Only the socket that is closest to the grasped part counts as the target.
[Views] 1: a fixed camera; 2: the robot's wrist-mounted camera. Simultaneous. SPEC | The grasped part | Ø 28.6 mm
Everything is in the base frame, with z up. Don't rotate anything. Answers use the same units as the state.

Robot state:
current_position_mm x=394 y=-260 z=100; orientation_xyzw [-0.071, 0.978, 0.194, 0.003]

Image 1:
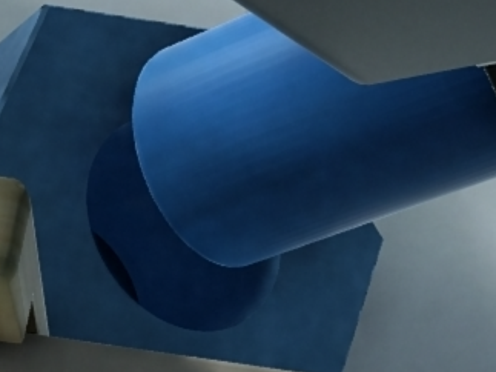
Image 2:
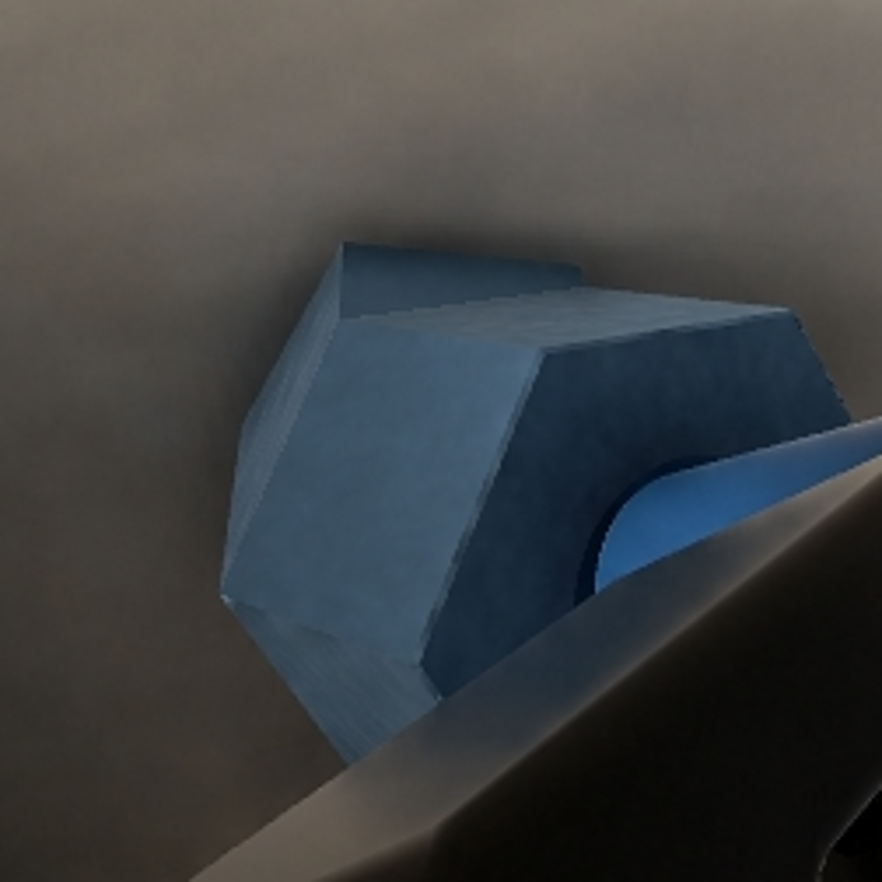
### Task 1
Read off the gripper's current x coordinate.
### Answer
394

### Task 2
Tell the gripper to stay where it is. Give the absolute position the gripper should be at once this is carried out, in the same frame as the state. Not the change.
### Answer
x=394 y=-260 z=100
